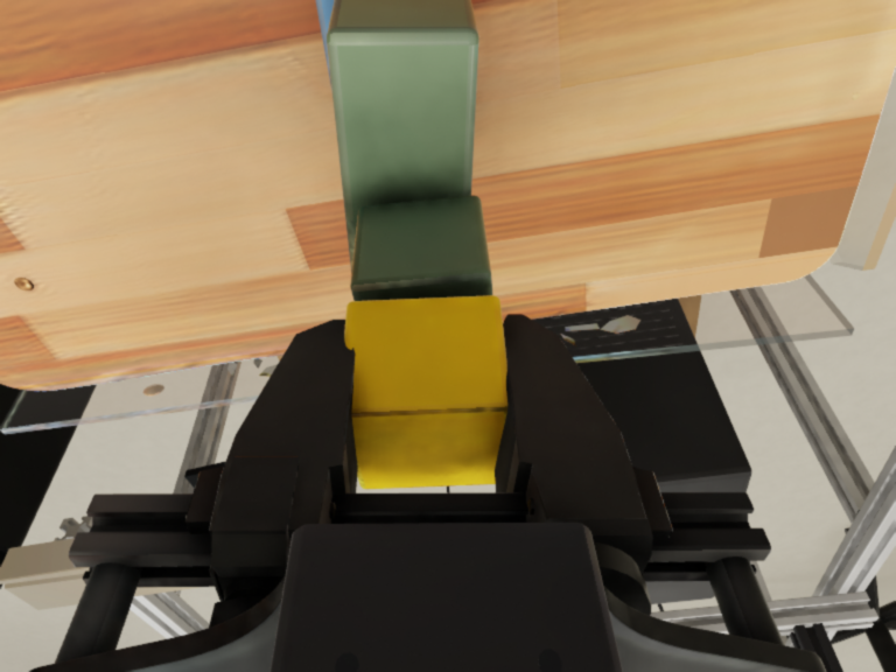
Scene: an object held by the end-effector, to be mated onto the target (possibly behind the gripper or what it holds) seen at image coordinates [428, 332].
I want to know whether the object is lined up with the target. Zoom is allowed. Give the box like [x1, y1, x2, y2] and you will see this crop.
[300, 210, 570, 480]
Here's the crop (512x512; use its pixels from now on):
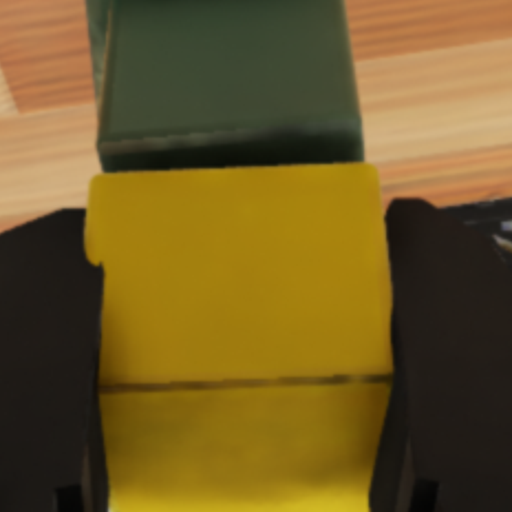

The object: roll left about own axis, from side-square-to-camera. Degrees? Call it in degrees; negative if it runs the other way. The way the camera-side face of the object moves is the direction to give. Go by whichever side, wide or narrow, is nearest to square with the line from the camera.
+3

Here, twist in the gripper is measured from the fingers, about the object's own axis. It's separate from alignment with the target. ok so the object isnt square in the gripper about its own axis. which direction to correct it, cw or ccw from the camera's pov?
cw

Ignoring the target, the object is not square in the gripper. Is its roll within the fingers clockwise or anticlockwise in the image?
Anticlockwise

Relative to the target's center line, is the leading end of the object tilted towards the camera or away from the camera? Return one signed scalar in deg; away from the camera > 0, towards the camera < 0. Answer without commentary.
-6

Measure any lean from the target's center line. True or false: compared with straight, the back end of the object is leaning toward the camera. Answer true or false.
false

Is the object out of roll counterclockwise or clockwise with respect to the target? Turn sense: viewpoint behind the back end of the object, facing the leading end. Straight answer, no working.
Clockwise

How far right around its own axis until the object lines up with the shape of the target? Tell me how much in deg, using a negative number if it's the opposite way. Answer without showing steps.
-4
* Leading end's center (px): (241, 252)
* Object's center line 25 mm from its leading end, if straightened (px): (244, 436)
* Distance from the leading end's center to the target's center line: 0 mm
